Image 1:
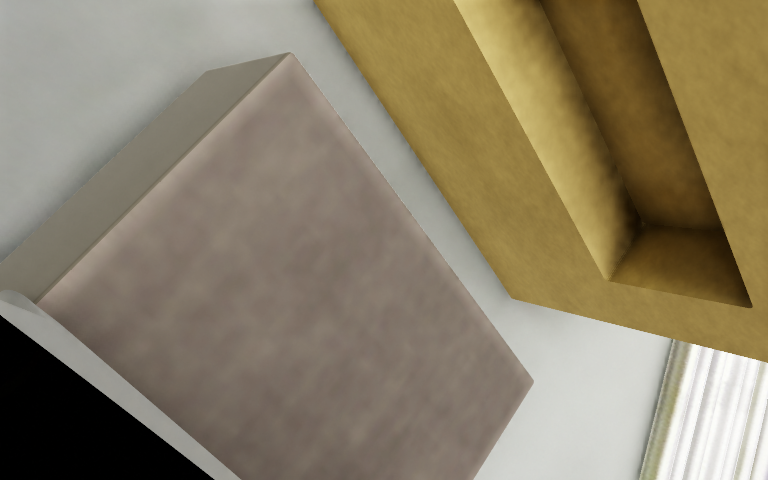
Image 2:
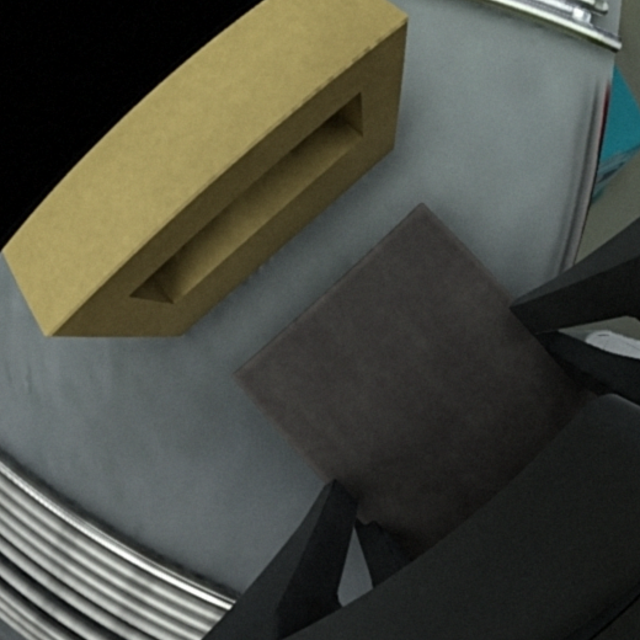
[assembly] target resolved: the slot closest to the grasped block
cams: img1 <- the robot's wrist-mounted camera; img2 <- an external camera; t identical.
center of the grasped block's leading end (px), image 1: [385, 237]
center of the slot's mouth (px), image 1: [597, 133]
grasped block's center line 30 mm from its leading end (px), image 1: [261, 390]
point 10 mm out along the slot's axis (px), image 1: [562, 182]
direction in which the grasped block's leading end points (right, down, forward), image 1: [0.59, -0.73, 0.35]
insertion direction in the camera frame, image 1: [0.60, -0.72, 0.35]
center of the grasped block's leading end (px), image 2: [330, 293]
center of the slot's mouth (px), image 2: [256, 208]
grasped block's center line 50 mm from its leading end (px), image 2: [447, 421]
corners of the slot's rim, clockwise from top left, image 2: [127, 296], [361, 91], [363, 138], [174, 304]
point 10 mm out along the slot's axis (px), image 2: [282, 237]
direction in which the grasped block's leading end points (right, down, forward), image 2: [-0.65, -0.71, 0.28]
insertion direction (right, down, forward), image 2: [-0.64, -0.72, 0.27]
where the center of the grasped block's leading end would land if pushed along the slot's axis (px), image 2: [275, 231]
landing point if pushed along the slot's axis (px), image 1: [472, 133]
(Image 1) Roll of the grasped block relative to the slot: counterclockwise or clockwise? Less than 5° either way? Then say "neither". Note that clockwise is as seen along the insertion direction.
neither
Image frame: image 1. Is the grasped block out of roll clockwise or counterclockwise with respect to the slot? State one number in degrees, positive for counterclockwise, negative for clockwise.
-0.5
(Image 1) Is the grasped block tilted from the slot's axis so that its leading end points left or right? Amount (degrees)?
left, 1.2°
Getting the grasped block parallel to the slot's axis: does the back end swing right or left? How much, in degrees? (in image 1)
left, 1.2°
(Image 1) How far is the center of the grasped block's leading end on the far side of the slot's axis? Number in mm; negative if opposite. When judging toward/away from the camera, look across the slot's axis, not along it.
20
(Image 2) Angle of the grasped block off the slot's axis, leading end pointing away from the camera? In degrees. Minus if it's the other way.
0.6
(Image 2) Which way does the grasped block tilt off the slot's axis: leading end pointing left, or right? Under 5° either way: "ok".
ok
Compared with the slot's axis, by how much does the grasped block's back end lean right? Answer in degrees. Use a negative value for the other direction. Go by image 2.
1.1
